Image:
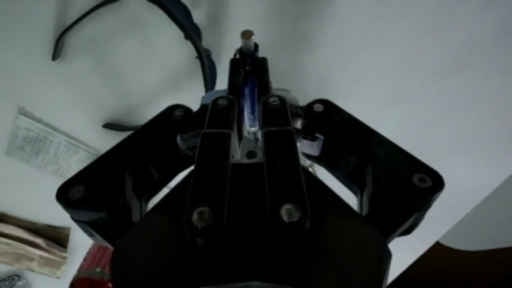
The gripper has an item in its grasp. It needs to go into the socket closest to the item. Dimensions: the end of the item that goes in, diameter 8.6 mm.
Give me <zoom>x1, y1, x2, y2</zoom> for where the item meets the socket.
<zoom>200, 80, 300, 180</zoom>
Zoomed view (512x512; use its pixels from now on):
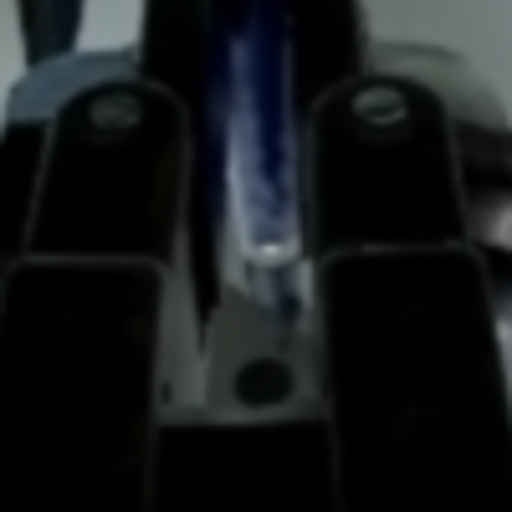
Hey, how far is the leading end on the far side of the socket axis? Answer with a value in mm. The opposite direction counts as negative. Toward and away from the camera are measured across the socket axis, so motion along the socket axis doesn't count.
4.3
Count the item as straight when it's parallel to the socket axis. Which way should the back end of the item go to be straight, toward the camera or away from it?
Away from the camera, by 16°.
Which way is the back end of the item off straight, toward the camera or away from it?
Toward the camera, by 16°.
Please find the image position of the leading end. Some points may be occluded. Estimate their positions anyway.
[283, 348]
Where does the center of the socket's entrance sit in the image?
[264, 383]
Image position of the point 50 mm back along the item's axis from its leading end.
[274, 225]
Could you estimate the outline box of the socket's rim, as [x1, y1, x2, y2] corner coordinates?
[233, 358, 294, 408]
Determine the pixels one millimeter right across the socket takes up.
5.5
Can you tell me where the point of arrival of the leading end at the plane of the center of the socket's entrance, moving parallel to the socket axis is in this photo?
[285, 360]
